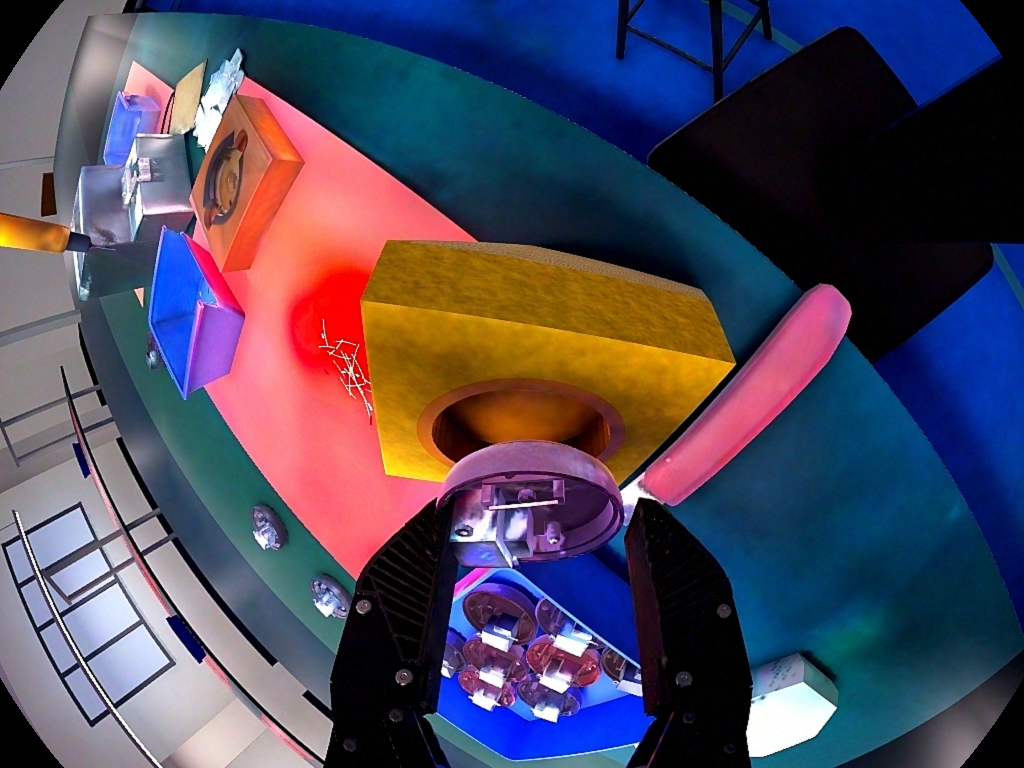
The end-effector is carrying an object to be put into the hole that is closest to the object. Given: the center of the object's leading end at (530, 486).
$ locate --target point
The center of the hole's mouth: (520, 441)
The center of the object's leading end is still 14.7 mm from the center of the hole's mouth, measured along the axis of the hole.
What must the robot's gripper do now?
Swing the object's back end 11° away from the camera, pivoting on its leading end. Move the object 3.8 mm left and 7.2 mm toward the camera. Then slide it straight in.
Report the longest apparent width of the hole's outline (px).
178
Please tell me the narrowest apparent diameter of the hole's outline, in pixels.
88
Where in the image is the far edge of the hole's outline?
(521, 477)
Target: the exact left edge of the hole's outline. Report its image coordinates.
(432, 440)
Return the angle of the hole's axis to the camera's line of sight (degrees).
61
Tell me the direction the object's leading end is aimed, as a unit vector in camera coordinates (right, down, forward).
[0.05, -0.67, 0.74]
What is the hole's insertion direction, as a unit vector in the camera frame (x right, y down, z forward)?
[0.03, -0.80, 0.60]
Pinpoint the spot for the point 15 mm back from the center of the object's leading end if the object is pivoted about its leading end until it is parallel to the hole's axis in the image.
(530, 526)
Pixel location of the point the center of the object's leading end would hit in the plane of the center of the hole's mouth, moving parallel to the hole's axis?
(530, 451)
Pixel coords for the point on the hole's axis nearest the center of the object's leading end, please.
(520, 478)
